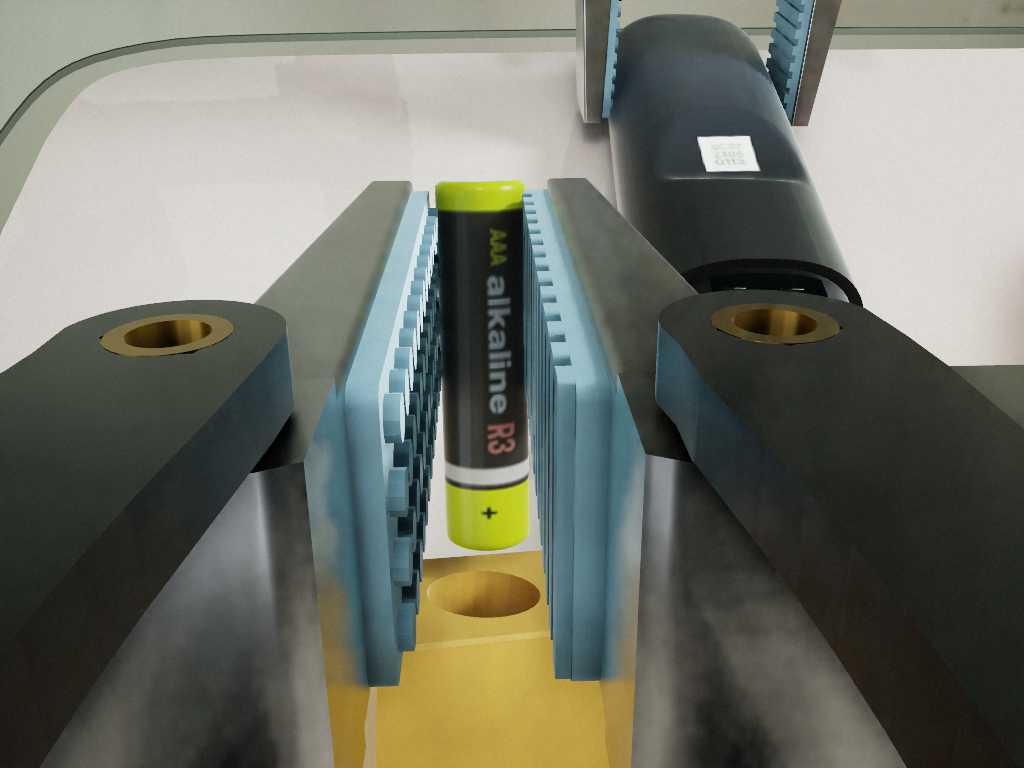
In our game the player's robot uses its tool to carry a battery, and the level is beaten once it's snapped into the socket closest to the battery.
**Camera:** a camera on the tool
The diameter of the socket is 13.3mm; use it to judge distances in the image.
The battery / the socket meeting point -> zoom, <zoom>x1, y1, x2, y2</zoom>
<zoom>180, 180, 730, 730</zoom>
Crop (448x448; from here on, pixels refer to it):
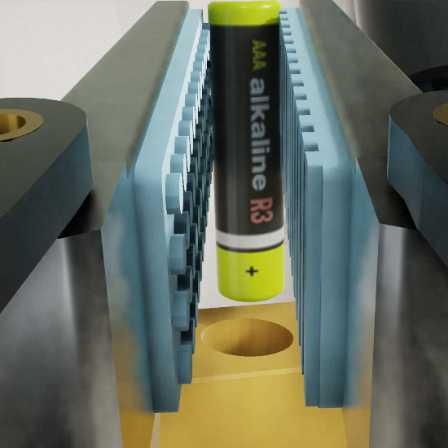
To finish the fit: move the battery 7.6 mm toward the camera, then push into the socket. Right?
Not yet. Swing the battery's back end 3 deg right and 2 deg away from the camera, pivoting on its leading end. Then make that move, and push it straight in.
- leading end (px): (251, 296)
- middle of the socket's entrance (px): (247, 336)
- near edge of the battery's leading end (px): (250, 310)
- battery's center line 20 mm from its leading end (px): (248, 169)
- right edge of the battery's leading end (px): (284, 296)
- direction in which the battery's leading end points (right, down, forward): [0.01, 0.97, 0.24]
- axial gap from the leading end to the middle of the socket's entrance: 3.1 mm
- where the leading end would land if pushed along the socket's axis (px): (250, 316)
